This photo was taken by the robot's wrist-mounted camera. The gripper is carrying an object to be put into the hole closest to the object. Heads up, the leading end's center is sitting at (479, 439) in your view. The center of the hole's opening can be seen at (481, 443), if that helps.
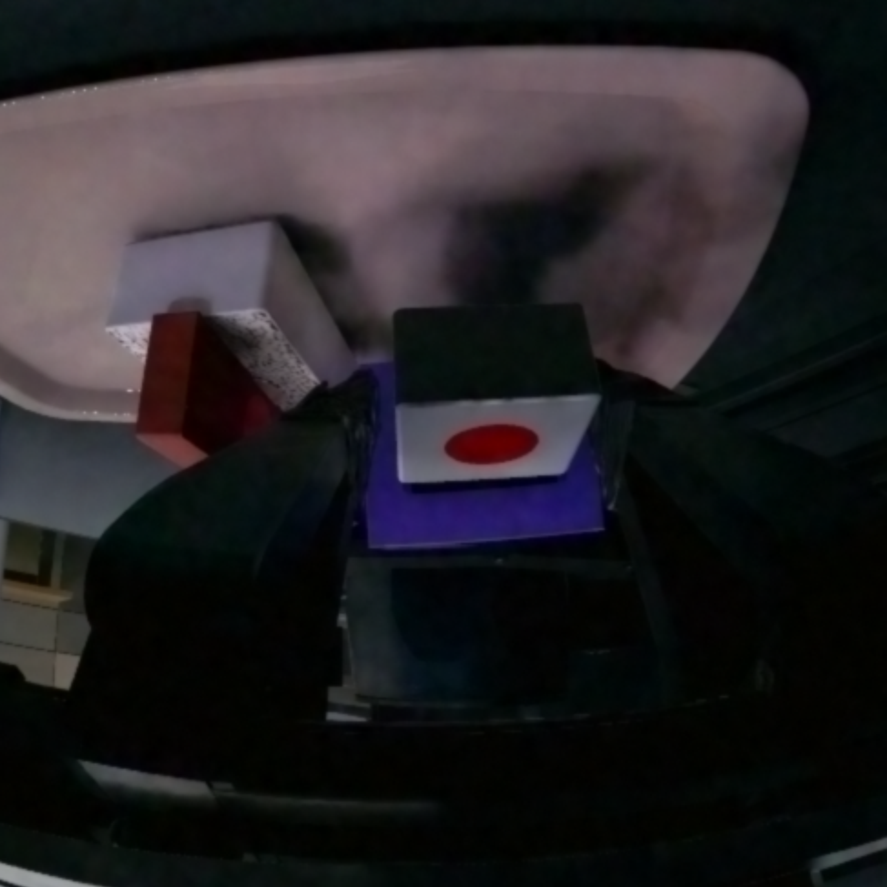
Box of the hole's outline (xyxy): [397, 390, 567, 495]
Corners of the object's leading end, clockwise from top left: (396, 403), (554, 396), (566, 475), (398, 484)
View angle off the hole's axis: 4.7°
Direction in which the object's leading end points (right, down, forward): [-0.01, 0.61, 0.79]
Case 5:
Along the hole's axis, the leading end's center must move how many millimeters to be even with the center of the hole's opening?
Unclear from nearly end-on: probably 0 to 11 mm. A side view would help.
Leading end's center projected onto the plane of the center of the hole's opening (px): (479, 441)
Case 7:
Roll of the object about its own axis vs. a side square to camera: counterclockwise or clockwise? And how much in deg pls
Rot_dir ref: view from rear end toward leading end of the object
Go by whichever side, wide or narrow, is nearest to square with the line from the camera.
Counterclockwise, 11.9°
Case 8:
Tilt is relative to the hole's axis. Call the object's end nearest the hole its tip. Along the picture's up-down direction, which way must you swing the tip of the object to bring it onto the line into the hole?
Upward
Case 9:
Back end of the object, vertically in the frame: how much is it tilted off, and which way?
21.1°, up
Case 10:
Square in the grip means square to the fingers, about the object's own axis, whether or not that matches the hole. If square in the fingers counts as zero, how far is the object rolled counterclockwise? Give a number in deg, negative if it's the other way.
2.8
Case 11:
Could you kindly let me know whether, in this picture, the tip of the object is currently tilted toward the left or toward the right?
The tip is tilted toward the left.
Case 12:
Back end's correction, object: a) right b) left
b
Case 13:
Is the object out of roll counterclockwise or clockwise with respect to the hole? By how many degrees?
Clockwise, 0.1°
